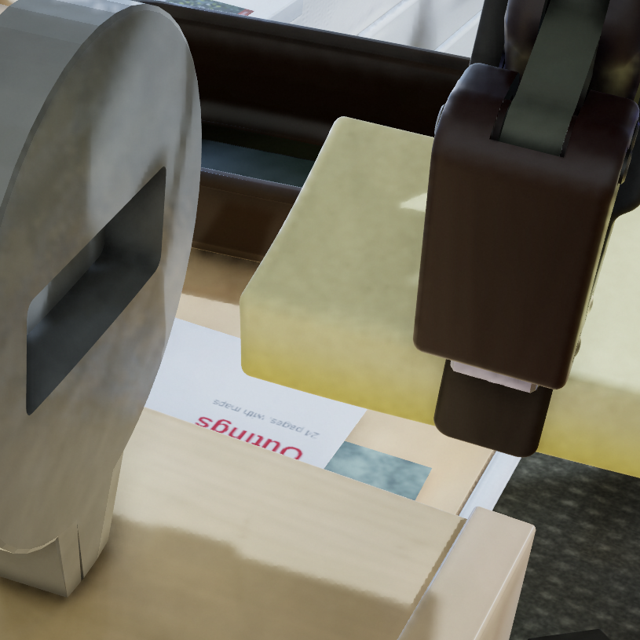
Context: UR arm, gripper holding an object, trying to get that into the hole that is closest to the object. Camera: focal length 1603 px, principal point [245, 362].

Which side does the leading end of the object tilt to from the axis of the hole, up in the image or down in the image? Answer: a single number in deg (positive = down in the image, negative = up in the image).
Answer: 1
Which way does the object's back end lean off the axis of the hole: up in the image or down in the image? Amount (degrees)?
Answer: Up, 1 degree
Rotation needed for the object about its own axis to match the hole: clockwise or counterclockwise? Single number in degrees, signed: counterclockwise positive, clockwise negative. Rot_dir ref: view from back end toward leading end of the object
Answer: -13
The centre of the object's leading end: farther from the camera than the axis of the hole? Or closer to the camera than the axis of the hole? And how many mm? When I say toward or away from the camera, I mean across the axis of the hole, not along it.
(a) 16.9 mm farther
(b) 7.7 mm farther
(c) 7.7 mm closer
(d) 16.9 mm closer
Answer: a
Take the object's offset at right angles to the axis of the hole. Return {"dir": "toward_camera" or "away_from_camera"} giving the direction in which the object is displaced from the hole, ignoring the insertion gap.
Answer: {"dir": "away_from_camera"}
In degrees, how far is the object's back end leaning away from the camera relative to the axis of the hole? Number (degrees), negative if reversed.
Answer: -1
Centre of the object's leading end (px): [287, 238]
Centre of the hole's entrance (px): [100, 284]
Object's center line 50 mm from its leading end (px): [508, 289]
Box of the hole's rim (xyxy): [26, 162, 166, 422]
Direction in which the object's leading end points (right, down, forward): [-0.94, -0.24, 0.26]
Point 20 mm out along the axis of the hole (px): [186, 307]
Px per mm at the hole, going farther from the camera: 1.6
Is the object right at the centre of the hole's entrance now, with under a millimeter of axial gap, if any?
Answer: No
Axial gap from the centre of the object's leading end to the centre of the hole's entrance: 33.8 mm
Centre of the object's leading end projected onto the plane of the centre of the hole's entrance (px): [146, 204]
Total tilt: 1 degree
